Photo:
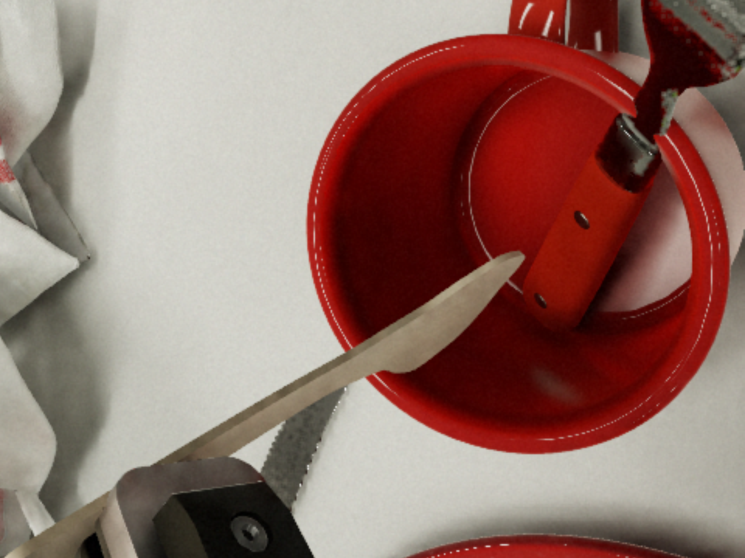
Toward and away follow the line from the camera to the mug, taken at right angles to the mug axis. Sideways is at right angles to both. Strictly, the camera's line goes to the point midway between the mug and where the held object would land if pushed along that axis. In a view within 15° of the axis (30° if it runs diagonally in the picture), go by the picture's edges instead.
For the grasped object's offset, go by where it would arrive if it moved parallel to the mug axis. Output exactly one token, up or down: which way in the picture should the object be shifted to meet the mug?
up

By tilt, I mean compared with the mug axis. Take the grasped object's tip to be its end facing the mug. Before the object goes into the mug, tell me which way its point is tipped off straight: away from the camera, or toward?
Toward

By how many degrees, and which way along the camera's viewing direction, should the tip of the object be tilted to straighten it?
6° away from the camera
